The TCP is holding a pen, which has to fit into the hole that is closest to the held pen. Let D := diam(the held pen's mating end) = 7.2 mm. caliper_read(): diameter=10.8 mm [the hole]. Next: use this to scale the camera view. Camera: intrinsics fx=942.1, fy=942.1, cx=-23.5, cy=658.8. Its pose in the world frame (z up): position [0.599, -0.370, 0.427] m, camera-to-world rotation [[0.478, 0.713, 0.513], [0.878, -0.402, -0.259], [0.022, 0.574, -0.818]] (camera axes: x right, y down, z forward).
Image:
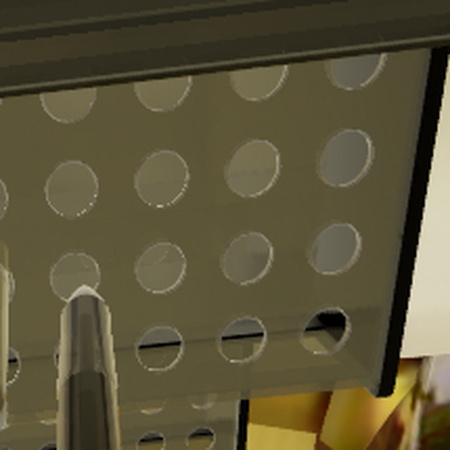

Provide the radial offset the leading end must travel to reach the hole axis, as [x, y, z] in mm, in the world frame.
[0.6, -0.6, 0.0]
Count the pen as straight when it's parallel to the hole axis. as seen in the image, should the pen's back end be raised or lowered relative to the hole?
it should be raised.
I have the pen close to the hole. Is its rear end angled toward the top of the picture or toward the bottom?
Bottom
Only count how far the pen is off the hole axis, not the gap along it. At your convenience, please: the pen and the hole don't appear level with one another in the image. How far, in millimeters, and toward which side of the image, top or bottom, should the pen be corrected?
Toward the bottom, 0.8 mm
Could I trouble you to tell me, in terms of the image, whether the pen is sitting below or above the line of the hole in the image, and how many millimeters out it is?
Above, 0.8 mm
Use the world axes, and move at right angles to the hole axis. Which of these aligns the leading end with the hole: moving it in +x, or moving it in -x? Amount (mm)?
0.6 mm +x
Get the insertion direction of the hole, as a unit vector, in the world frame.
[0.00, 0.00, -1.00]
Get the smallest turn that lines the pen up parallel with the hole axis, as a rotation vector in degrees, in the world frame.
[-7, -2, 0]
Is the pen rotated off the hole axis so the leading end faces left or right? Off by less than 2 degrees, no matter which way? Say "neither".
right
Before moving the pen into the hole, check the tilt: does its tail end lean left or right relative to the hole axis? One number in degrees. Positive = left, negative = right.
6
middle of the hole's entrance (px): (75, 278)
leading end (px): (84, 292)
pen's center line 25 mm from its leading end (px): (85, 335)
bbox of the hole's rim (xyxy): [52, 254, 98, 302]
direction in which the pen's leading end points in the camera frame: [0.08, -0.64, 0.76]
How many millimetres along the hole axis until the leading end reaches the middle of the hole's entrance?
Can't tell exactly from nearly end-on: probably 10 to 36 mm. A look from the side would help.
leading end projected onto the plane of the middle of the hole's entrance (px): (76, 275)
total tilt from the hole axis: 8 degrees
